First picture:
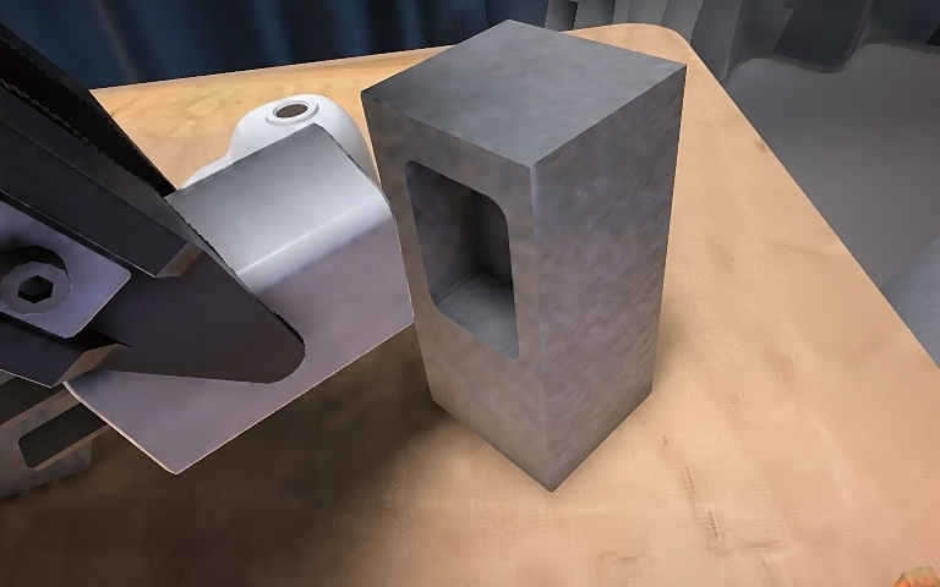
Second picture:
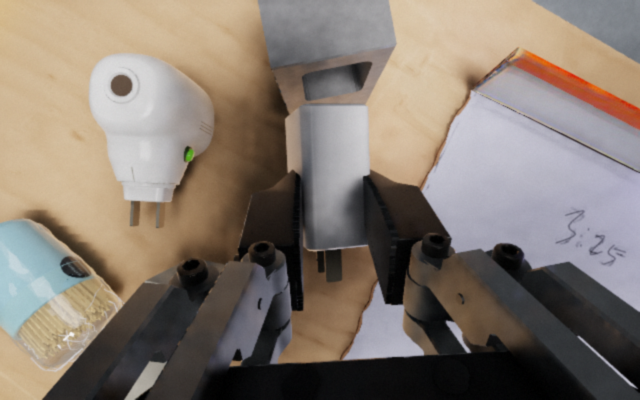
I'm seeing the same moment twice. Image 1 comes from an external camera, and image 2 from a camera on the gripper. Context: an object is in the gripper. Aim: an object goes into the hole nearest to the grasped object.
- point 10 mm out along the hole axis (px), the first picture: (422, 293)
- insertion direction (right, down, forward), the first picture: [0.72, -0.53, 0.46]
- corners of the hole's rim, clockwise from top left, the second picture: (301, 74), (374, 59), (361, 90), (305, 101)
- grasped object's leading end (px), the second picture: (322, 110)
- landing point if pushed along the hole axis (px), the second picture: (316, 77)
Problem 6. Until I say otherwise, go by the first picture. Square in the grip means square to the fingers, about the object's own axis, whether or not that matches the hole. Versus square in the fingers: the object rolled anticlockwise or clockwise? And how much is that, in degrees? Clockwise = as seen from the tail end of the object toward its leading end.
12.8° clockwise
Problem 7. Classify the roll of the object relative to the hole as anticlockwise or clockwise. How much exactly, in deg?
14.1° clockwise
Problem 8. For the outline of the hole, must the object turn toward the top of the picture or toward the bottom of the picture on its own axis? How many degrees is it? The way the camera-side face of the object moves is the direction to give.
14.1° up
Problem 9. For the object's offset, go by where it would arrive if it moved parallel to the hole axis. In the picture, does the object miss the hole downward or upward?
It misses upward in the picture.
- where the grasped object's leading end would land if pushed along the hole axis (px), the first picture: (425, 194)
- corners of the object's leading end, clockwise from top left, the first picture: (313, 111), (396, 199), (420, 327), (353, 247)
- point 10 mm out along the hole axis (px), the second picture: (340, 108)
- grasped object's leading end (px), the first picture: (371, 227)
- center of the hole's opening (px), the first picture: (463, 264)
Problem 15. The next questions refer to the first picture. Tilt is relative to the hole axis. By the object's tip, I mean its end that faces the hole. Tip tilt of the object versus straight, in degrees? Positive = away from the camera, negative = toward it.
-9.7°
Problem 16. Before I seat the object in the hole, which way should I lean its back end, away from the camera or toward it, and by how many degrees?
Toward the camera, by 9.7 degrees.
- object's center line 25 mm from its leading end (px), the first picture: (237, 304)
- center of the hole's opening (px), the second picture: (335, 83)
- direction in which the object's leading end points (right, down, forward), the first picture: [0.80, -0.52, 0.31]
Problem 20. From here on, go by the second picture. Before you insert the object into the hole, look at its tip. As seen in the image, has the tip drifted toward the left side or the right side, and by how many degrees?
The right side, 9.0 degrees
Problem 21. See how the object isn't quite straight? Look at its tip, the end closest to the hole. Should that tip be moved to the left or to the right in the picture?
Left
